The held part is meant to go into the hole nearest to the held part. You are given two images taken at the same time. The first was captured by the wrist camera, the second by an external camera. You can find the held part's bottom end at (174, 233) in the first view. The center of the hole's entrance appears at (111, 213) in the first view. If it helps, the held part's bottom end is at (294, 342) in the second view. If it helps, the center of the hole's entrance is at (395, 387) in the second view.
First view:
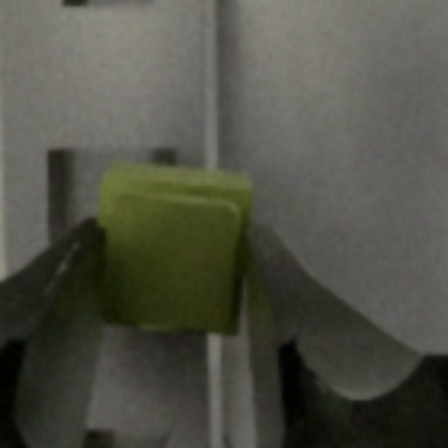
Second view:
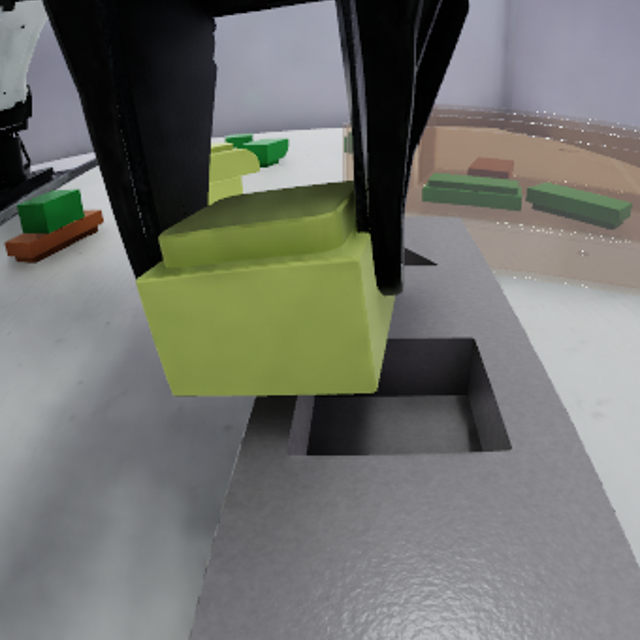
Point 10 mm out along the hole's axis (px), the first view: (101, 221)
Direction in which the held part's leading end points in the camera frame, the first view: [-0.01, -0.08, 1.00]
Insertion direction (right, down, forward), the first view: [0.10, -0.03, 0.99]
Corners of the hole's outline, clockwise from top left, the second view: (309, 339), (474, 337), (513, 450), (285, 455)
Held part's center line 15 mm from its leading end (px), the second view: (277, 258)
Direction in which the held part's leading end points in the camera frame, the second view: [0.09, 0.88, 0.46]
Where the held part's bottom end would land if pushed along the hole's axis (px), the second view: (297, 377)
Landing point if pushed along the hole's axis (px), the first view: (179, 226)
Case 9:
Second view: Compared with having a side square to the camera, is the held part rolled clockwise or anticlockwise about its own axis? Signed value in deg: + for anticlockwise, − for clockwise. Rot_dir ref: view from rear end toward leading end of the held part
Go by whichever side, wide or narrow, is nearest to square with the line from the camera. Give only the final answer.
-21
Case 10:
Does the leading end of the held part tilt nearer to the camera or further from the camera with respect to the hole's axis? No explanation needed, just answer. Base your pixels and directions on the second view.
Nearer
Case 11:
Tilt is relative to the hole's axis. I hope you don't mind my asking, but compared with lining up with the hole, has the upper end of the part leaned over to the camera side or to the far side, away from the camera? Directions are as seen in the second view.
Far side
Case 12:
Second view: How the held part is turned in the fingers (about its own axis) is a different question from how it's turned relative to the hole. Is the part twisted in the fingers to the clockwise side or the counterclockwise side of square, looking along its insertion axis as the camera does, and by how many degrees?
the clockwise side, 5 degrees
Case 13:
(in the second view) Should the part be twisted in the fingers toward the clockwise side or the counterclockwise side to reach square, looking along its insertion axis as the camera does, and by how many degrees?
the counterclockwise side, 5 degrees
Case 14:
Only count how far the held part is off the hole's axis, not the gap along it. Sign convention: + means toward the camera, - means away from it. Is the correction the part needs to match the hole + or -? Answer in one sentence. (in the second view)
The correction is +.
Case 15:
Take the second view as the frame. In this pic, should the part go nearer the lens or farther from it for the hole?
Nearer
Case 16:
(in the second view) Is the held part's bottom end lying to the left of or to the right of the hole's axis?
Left
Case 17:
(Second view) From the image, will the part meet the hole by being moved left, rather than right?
No
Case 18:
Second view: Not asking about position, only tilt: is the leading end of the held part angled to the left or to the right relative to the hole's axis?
Right
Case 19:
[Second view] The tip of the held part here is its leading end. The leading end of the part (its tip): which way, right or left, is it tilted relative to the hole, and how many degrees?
Right, 6°
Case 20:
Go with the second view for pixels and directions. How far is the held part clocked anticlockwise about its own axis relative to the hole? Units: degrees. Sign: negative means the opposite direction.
-7
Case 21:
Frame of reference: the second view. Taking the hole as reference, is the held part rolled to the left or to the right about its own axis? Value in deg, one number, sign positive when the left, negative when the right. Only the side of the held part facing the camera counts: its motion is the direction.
+7
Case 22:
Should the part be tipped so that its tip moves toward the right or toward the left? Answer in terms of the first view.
Its tip should move toward the right.
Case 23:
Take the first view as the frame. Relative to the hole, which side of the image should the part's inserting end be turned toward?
Right
